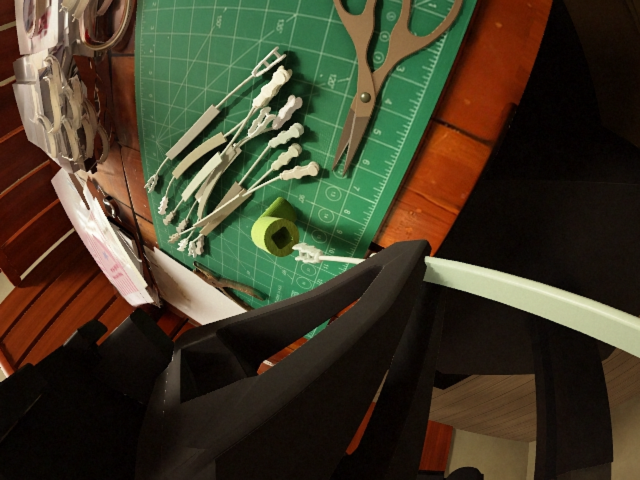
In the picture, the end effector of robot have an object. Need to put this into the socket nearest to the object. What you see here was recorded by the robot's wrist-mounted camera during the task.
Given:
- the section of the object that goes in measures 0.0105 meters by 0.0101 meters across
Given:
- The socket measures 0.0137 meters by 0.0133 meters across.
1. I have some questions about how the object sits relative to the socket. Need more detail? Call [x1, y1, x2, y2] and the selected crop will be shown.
[240, 200, 340, 300]
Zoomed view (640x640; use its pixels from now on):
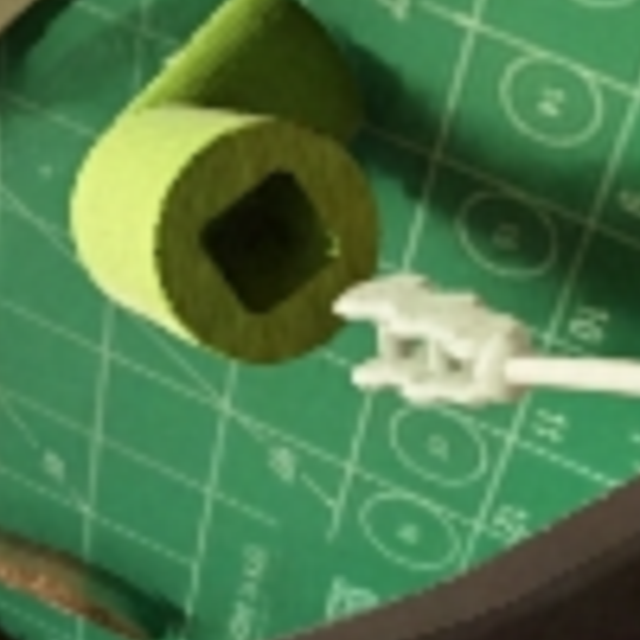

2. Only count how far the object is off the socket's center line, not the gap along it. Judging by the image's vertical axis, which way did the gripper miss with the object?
Down

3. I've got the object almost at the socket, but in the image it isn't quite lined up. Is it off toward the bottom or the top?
bottom

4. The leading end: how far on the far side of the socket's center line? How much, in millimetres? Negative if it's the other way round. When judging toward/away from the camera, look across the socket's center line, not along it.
4.4

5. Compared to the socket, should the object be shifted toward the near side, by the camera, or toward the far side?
Toward the near side, 4.4 mm.

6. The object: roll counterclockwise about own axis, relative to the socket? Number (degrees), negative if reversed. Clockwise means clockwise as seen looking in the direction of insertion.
-22

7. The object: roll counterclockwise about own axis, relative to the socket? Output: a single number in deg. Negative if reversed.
-22

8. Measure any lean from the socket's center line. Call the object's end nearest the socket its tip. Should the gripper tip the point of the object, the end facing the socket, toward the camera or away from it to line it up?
Toward the camera

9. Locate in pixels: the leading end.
(377, 326)

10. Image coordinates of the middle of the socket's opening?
(270, 243)

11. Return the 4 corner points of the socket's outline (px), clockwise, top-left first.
(192, 233), (285, 162), (345, 252), (255, 324)

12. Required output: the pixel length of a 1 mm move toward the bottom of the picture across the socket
8.7

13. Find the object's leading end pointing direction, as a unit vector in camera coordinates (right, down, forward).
[-0.45, -0.12, 0.89]

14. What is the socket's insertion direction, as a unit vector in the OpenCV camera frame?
[-0.48, -0.13, 0.87]

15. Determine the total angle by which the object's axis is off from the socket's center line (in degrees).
2°
